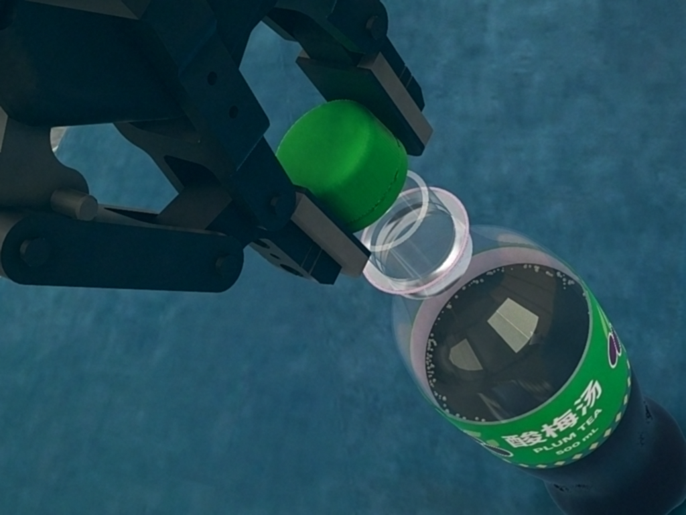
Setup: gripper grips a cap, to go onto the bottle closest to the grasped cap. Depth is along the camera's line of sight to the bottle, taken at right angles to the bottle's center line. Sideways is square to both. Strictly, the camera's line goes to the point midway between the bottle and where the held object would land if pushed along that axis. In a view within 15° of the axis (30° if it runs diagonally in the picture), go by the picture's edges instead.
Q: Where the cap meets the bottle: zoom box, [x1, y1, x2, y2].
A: [290, 90, 490, 290]
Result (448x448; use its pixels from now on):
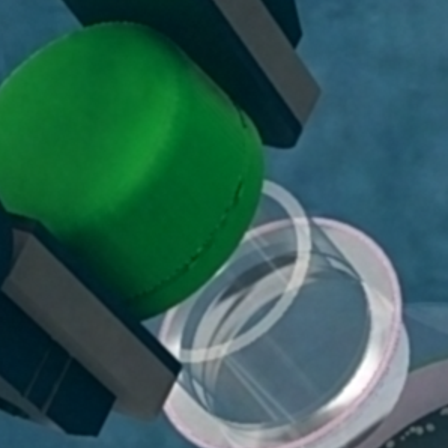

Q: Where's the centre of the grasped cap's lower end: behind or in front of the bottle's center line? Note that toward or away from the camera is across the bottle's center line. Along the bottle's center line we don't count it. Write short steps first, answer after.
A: Lower end at (148,209), bottle at (213,267)
Gap along the axis ≈ 12.3 mm
Pushed straight on, it lands at (197,263)
Its miss has a component of 13.6 px away from the viewer
Scale that way ≈ 6.38 px/mm
Offset = 13.6 / 6.38 = 2.1 mm
So: Behind

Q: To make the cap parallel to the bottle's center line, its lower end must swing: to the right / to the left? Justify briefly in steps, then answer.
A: Lower end at (148,209)
10 mm back along its center line: (99,162)
If it were straight, that would be at (105,163)
The difference has a component of 4.2 px to the left
At about 9.11 px/mm, that's 4.2 / 9.11 = 0.5 mm
Its rear end leans asin(0.5 / 10) = 3° that way, so its lower end points to the right
So: Left

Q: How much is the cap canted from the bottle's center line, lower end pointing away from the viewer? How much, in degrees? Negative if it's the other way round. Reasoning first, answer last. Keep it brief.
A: If it were straight, the cap would be seen about 44° from end-on
It's seen about 48° from end-on
Its rear end leans 48 - 44 = 4° away from the viewer, so its lower end points toward the viewer
So: -4

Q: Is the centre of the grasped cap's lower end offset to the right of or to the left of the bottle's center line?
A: Left

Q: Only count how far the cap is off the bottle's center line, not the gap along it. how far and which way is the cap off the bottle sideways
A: 1.0 mm left

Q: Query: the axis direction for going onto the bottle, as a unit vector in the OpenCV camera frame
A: [0.48, 0.46, 0.75]

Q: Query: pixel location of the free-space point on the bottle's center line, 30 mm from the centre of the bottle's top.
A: (87,129)
